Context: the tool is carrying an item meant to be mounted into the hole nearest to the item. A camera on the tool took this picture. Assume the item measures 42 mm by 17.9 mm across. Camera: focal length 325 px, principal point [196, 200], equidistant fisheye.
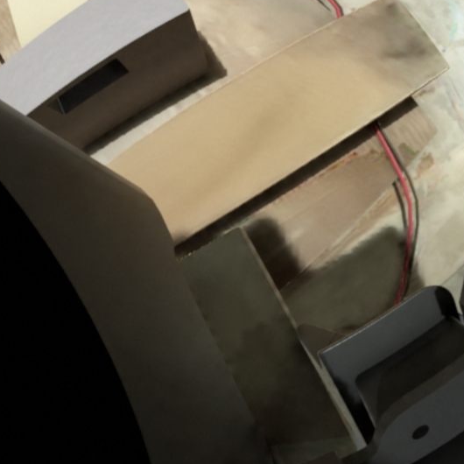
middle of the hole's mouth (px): [88, 87]
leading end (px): [198, 252]
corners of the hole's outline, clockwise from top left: [46, 106], [116, 57], [129, 72], [65, 115]
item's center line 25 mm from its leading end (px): [226, 305]
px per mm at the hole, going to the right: 2.0
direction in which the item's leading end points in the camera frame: [-0.46, -0.84, 0.28]
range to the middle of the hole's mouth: 17.2 cm
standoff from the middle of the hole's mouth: 97.1 mm
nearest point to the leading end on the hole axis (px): [174, 263]
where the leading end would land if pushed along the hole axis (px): [104, 69]
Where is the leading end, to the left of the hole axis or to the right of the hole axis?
right
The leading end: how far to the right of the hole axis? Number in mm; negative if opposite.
11.3
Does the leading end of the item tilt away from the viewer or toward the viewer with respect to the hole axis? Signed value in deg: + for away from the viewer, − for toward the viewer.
11.4
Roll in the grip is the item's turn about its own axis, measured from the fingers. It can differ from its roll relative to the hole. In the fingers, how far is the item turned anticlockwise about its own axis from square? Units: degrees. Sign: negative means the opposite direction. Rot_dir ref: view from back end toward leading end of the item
-0.7
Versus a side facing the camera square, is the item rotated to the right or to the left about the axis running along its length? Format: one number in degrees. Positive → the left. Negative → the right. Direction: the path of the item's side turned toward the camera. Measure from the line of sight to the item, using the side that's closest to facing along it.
13.1
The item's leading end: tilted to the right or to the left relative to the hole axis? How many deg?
right, 0.7 degrees
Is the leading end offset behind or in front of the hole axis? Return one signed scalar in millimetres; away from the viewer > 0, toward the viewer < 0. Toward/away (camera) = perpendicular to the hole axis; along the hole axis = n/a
-9.5
